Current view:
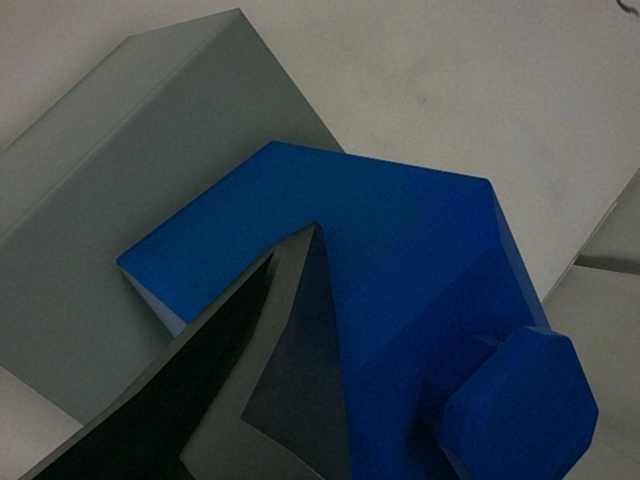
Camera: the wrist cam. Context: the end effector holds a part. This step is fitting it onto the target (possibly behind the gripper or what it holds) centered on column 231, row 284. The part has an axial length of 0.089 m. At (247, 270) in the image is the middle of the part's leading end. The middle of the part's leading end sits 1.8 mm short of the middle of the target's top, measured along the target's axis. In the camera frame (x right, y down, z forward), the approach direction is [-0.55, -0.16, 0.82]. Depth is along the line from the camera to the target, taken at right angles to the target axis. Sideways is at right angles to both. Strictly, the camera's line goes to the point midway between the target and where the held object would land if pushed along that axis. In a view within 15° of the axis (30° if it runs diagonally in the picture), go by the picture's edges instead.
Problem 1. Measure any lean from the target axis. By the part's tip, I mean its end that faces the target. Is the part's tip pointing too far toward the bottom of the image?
No
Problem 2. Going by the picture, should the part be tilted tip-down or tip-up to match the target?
tip-down
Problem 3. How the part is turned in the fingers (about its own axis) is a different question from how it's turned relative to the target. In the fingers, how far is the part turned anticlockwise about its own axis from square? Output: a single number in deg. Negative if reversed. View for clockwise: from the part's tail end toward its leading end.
-10.1
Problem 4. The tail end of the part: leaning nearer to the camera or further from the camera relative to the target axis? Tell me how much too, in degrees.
0.6° nearer
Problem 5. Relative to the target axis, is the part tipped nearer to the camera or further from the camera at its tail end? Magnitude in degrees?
0.6° nearer
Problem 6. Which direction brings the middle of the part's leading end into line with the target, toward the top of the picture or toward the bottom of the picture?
down
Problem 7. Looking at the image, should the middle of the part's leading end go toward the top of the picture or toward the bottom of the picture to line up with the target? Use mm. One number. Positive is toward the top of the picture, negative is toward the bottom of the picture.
-4.5
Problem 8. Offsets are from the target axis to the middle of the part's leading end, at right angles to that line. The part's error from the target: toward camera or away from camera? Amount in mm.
Away from camera, 1.1 mm.
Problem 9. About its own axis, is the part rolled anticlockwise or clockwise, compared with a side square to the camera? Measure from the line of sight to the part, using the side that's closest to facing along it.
clockwise
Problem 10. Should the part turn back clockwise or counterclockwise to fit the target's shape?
counterclockwise
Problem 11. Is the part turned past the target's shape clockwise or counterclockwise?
clockwise
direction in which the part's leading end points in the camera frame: [-0.52, -0.20, 0.83]
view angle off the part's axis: 29.3°
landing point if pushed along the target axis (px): (243, 268)
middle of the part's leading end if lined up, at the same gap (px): (235, 285)
